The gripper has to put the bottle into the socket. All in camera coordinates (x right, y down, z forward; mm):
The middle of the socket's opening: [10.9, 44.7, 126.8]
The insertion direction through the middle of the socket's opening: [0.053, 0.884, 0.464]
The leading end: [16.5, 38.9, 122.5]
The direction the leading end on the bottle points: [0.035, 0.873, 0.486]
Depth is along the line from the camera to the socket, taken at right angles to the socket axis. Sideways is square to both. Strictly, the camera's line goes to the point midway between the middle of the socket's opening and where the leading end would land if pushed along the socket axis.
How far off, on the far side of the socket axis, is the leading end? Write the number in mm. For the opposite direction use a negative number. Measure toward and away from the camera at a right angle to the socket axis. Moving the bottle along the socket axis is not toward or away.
-0.5
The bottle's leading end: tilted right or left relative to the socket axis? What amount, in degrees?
1 deg left
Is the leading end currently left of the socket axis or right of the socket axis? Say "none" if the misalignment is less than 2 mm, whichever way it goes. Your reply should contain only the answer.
Right
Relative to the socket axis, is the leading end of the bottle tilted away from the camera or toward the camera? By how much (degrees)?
1 deg away
